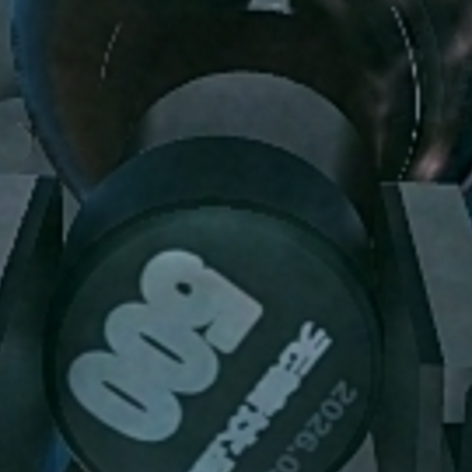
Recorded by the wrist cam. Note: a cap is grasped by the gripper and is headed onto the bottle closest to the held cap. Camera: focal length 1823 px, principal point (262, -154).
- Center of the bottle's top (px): (245, 194)
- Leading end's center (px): (217, 285)
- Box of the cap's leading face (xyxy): [59, 134, 375, 430]
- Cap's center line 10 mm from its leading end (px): (215, 337)
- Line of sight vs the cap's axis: 25°
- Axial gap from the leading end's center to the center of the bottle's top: 8.3 mm
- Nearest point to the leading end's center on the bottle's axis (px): (239, 235)
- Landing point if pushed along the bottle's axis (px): (224, 242)
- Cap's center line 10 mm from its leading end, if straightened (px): (207, 343)

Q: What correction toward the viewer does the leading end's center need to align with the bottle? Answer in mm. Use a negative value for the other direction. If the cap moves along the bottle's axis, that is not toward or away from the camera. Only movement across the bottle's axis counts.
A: 5.1

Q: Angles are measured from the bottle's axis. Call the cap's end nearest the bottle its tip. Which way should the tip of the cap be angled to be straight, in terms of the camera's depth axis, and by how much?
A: Toward the camera, 4°

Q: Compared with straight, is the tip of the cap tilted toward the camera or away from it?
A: The tip is tilted 4° away from the camera.
